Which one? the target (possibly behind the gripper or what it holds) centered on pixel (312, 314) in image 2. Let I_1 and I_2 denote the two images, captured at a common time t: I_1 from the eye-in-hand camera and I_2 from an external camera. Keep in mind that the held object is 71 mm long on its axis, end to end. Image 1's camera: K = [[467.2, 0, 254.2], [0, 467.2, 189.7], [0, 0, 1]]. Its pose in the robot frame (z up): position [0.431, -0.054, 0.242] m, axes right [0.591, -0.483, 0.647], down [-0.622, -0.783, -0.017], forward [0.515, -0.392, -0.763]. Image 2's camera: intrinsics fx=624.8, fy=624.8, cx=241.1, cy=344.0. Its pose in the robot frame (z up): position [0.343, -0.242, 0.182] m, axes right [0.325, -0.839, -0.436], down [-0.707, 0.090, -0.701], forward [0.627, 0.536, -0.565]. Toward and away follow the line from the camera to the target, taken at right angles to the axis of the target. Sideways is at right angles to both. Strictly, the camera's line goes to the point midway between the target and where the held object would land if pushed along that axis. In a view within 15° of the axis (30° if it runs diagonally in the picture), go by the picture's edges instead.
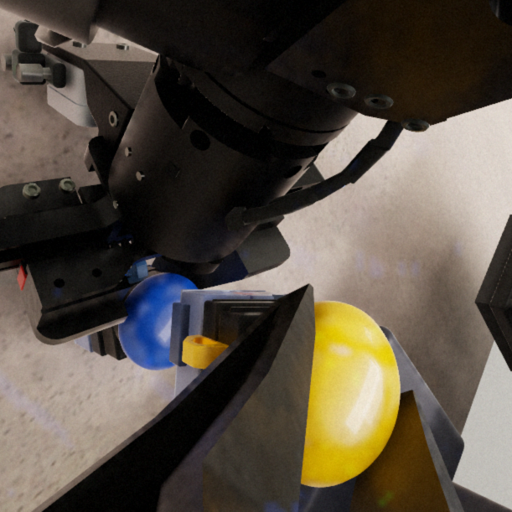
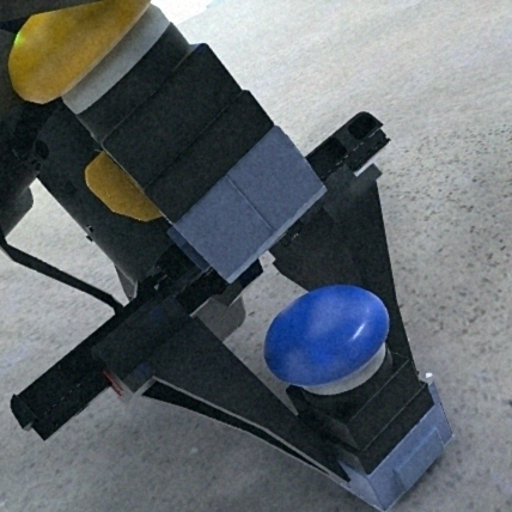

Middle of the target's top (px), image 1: (174, 325)
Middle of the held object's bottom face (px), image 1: (217, 345)
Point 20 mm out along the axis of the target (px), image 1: (201, 336)
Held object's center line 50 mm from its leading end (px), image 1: (298, 376)
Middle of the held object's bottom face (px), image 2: (250, 224)
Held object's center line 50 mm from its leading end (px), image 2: (118, 74)
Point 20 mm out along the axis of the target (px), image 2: (286, 263)
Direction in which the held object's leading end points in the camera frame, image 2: [0.62, 0.61, 0.49]
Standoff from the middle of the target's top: 36 mm
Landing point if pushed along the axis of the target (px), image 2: (300, 320)
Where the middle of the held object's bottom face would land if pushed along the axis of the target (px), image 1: (165, 324)

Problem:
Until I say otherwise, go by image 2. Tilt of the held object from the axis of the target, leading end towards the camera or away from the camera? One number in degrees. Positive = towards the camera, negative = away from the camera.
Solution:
3

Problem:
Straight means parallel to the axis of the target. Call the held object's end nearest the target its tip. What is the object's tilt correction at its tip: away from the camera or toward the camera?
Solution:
The tip needs 3° away from the camera.

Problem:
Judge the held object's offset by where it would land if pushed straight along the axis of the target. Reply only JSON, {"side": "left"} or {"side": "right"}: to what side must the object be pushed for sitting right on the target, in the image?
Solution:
{"side": "right"}

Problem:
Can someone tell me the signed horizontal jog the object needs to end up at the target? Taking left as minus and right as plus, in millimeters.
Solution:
+4 mm

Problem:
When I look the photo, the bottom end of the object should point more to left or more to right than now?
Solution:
left

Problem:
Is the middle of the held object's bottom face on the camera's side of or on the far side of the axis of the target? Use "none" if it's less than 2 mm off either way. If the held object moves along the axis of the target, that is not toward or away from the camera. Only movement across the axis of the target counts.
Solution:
none

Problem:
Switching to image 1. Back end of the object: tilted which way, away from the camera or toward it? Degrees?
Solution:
Toward the camera, 13°
